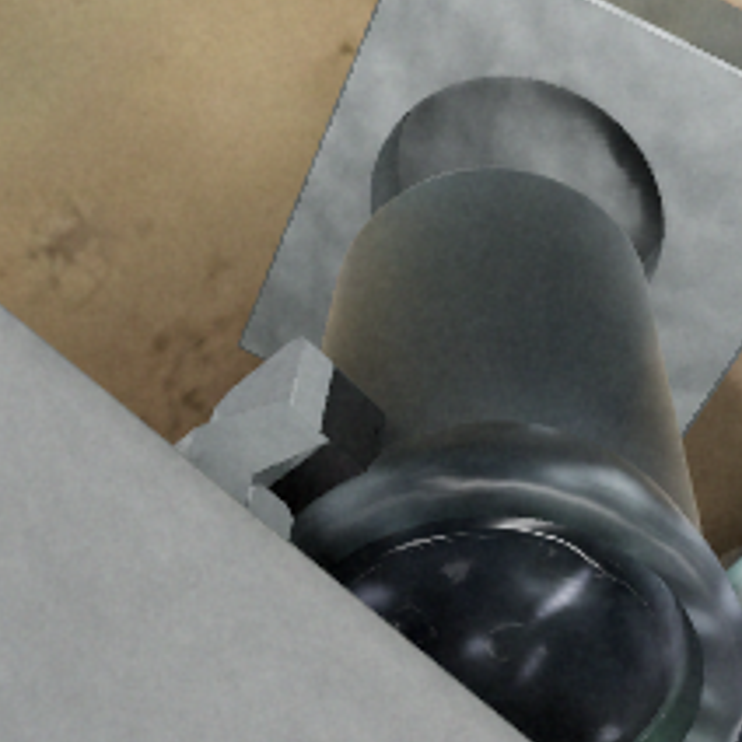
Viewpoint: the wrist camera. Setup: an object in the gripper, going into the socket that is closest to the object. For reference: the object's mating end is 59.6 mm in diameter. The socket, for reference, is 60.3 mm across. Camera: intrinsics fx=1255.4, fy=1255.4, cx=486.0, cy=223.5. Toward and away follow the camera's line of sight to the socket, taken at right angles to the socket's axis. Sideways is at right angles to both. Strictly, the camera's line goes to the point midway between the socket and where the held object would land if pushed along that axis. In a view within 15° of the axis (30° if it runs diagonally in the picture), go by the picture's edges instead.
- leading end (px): (491, 301)
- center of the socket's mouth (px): (513, 219)
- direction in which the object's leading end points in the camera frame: [0.01, -0.45, 0.90]
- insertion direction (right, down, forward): [0.22, -0.43, 0.88]
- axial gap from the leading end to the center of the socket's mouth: 17.0 mm
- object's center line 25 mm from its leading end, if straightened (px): (460, 370)
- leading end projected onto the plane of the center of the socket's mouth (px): (509, 261)
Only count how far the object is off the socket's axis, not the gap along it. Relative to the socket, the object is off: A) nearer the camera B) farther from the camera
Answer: B
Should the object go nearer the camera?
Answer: Yes
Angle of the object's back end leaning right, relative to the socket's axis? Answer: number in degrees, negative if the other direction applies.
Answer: 12
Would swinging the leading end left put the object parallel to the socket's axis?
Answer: no
